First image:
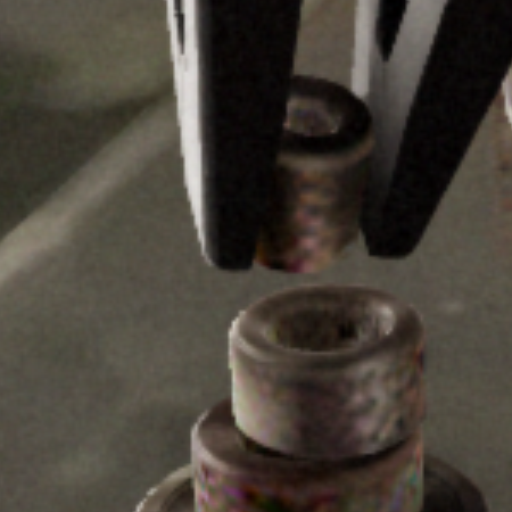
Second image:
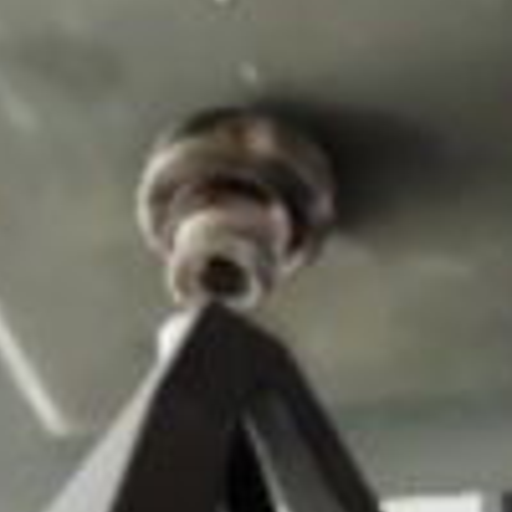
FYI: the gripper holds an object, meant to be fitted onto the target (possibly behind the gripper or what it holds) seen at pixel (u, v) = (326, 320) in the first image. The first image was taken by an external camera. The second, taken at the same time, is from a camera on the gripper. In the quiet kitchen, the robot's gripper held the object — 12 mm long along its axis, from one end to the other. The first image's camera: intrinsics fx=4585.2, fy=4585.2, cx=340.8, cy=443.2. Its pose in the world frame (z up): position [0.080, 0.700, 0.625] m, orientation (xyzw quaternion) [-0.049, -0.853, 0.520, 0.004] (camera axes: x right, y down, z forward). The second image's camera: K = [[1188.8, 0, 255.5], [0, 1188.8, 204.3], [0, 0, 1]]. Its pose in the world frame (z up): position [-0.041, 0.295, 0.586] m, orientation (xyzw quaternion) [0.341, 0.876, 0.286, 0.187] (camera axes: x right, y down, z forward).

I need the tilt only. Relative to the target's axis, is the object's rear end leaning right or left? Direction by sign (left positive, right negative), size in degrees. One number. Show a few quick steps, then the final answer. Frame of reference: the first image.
Leading end at (288, 234)
10 mm back along its center line: (304, 136)
If it were straight, that would be at (282, 120)
The difference has a component of 21.8 px right
At about 12.57 px/mm, that's 21.8 / 12.57 = 1.7 mm
Its rear end leans asin(1.7 / 10) = 10° that way, so its leading end points left
So: -10
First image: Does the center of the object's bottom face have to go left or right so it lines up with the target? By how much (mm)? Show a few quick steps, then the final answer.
Leading end at (288, 234), target at (326, 320)
Gap along the axis ≈ 7.9 mm
Pushed straight on, it lands at (293, 322)
Its miss has a component of 33.5 px left
Scale that way ≈ 12.26 px/mm
Offset = 33.5 / 12.26 = 2.7 mm
So: Right, 2.7 mm
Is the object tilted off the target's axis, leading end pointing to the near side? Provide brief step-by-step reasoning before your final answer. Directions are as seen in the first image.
If it were straight, the object would be seen about 65° from end-on
It's seen about 52° from end-on
Its rear end leans 65 - 52 = 13° to the near side, so its leading end points to the far side
So: No
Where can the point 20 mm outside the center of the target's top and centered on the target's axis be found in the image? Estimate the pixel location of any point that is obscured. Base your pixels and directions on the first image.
(315, 94)
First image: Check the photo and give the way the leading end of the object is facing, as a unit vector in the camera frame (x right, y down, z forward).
[-0.14, 0.75, 0.65]
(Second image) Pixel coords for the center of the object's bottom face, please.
(198, 332)
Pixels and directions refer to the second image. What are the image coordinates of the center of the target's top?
(220, 285)
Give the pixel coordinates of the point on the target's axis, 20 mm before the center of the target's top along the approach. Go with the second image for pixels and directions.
(197, 388)
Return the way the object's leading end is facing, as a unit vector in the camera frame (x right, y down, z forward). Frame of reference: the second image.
[-0.16, -0.67, 0.72]
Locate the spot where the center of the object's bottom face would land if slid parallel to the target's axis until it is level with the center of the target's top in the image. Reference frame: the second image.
(207, 293)
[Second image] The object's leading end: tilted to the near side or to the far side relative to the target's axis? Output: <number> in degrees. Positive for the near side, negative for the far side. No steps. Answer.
0
